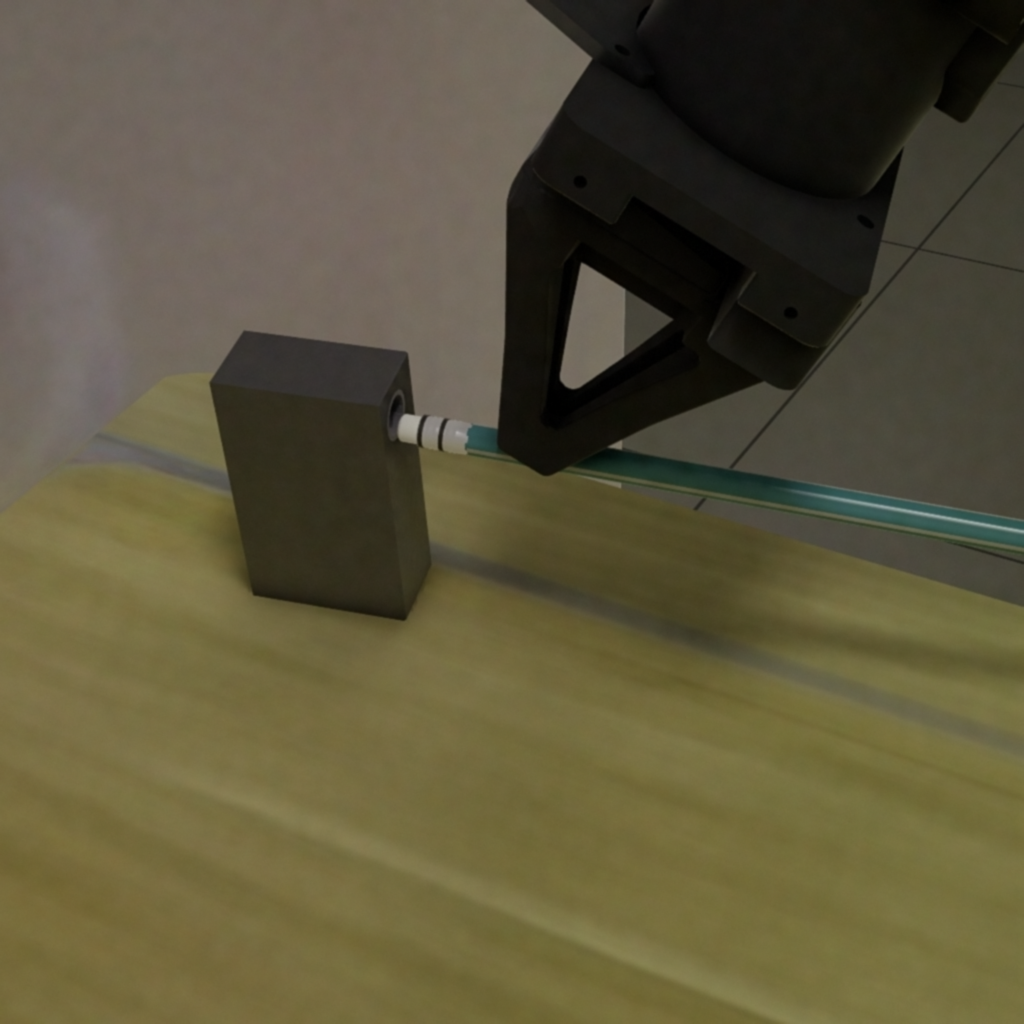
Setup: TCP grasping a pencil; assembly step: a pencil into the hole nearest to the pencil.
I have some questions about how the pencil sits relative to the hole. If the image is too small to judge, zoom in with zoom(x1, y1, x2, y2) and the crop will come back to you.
zoom(360, 330, 530, 500)
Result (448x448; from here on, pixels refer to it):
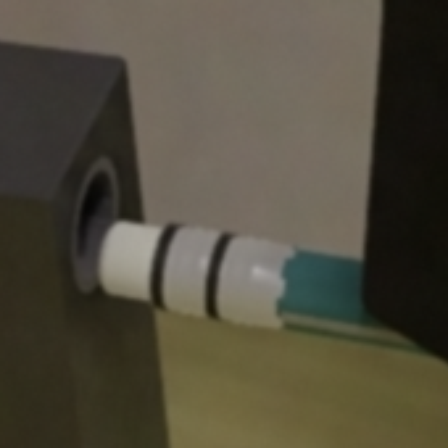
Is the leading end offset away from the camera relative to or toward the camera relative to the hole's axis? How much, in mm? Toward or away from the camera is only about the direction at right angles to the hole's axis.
4.3 mm toward
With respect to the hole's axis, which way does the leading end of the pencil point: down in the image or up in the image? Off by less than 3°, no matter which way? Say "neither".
neither
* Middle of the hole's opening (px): (95, 224)
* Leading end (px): (108, 256)
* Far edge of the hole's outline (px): (112, 227)
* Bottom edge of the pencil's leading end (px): (102, 292)
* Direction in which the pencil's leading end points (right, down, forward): [-0.96, -0.18, 0.21]
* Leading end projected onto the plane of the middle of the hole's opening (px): (77, 251)
